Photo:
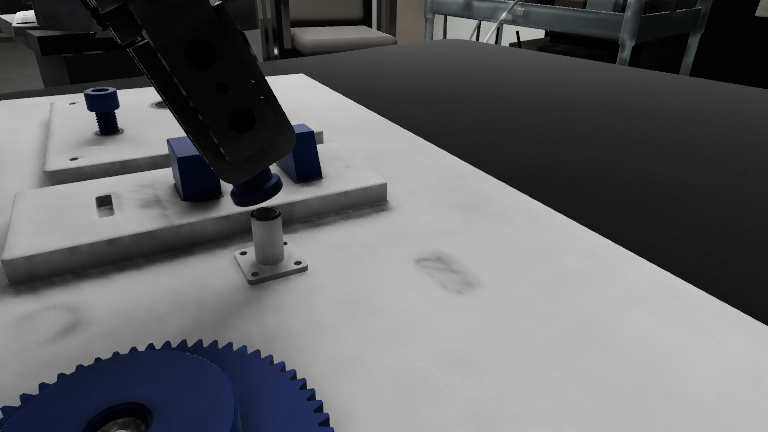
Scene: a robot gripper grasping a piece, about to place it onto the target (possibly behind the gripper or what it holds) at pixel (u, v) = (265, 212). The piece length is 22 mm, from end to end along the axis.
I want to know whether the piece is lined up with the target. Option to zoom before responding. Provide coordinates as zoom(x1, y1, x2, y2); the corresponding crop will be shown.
zoom(210, 160, 310, 260)
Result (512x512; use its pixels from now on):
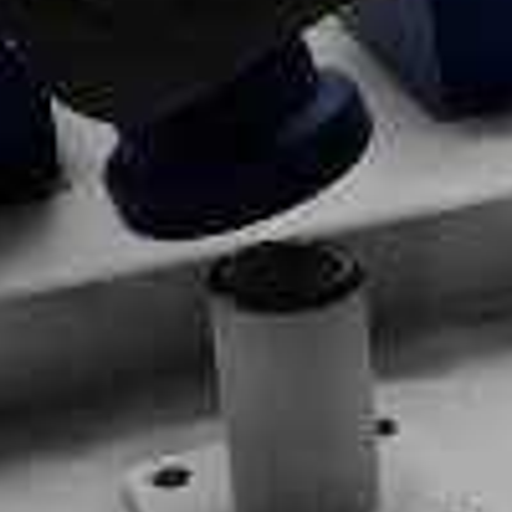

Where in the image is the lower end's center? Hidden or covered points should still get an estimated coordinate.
(251, 177)

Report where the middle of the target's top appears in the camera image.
(285, 269)

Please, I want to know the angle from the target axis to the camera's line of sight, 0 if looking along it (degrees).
63.6

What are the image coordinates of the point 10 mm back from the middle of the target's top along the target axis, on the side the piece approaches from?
(268, 100)

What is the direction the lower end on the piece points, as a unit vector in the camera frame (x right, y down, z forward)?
[0.27, 0.85, 0.46]

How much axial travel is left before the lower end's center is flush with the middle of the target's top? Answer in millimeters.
4.5 mm

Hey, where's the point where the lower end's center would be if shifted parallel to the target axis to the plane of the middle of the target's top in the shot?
(258, 250)

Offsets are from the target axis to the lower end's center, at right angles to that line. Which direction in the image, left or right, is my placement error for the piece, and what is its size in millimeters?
Left, 1.3 mm

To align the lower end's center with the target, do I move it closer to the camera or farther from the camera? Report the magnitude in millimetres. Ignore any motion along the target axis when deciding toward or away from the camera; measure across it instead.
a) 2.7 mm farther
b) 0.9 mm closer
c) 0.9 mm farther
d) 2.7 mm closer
d

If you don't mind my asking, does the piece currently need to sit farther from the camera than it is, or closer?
closer

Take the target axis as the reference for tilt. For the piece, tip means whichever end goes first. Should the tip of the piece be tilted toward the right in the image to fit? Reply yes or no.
no
